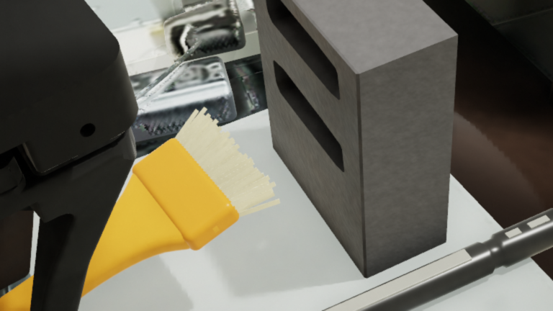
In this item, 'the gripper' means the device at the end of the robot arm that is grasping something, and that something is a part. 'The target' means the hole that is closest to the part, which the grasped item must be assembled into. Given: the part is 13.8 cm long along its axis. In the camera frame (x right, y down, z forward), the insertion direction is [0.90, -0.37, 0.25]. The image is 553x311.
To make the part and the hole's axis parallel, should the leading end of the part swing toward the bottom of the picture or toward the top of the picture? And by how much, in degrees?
14° down
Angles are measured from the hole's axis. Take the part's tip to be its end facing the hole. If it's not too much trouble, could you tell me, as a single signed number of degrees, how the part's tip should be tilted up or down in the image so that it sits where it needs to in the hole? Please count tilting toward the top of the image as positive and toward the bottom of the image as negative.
-14°
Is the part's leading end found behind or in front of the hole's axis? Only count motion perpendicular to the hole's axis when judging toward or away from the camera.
In front
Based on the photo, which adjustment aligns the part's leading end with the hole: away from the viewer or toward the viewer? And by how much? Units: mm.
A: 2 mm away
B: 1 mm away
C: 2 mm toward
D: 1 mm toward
A
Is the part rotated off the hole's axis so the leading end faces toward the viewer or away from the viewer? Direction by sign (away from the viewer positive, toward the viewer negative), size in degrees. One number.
-5
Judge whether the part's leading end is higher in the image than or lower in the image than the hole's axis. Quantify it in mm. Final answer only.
2 mm lower
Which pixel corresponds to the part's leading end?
(242,149)
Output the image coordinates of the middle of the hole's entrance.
(307,114)
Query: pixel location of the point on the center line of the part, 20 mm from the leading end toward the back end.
(179,195)
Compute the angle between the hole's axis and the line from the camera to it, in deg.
73
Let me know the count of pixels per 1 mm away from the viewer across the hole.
1.1
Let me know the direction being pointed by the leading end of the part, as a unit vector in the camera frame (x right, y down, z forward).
[0.79, -0.59, 0.15]
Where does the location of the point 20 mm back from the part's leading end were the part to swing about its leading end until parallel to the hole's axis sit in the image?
(170,178)
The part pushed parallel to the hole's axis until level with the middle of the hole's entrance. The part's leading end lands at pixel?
(312,120)
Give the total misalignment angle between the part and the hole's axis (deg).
15
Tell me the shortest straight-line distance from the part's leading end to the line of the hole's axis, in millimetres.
3
